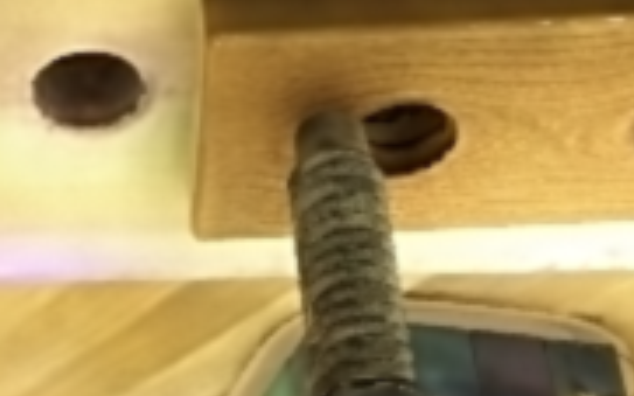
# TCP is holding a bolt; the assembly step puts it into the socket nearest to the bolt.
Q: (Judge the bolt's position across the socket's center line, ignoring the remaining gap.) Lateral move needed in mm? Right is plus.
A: 8 mm
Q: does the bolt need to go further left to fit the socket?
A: no
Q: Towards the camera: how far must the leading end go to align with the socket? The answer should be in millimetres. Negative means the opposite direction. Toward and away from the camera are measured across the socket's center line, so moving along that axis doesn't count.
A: -7
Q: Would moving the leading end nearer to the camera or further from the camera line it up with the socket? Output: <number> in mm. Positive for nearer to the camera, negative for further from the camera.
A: -7
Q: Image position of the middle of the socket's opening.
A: (400, 141)
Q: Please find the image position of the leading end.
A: (328, 130)
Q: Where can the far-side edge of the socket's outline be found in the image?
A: (405, 174)
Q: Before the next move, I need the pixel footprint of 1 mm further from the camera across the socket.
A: 5.0
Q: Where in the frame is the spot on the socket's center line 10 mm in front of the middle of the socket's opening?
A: (412, 206)
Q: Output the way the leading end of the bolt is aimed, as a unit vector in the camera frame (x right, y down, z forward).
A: [-0.01, -0.87, 0.49]
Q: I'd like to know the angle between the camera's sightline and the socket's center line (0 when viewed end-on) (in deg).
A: 52°
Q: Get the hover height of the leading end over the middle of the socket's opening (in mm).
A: 2 mm
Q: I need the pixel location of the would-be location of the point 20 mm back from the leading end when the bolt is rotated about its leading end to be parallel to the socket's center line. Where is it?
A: (348, 265)
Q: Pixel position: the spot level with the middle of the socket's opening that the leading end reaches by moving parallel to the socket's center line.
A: (326, 118)
